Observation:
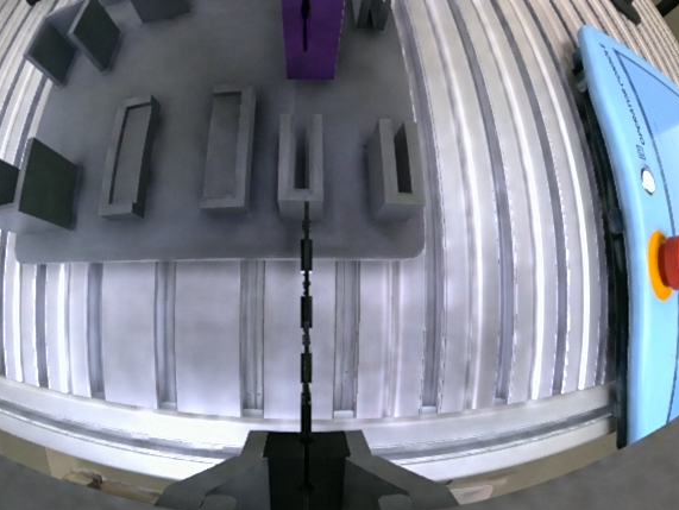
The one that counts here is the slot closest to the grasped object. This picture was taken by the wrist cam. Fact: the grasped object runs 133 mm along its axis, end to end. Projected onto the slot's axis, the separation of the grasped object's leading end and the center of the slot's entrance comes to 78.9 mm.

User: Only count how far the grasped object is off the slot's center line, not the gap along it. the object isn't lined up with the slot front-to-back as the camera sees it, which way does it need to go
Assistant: back, away from the camera

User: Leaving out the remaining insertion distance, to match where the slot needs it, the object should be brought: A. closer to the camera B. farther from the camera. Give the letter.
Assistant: B

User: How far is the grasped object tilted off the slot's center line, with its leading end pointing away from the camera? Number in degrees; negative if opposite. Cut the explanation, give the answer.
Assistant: -2

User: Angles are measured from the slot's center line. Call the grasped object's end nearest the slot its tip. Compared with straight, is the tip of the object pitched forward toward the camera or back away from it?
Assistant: The tip is pitched forward toward the camera.

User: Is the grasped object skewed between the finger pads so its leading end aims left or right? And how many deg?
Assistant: 1 degree left
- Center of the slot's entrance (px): (305, 26)
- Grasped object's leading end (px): (306, 214)
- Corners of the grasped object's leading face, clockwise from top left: (304, 200), (309, 200), (307, 224), (304, 224)
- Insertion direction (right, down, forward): [0.00, -1.00, 0.05]
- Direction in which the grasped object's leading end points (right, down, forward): [-0.01, -1.00, 0.02]
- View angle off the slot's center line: 42 degrees
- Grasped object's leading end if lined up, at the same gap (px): (306, 217)
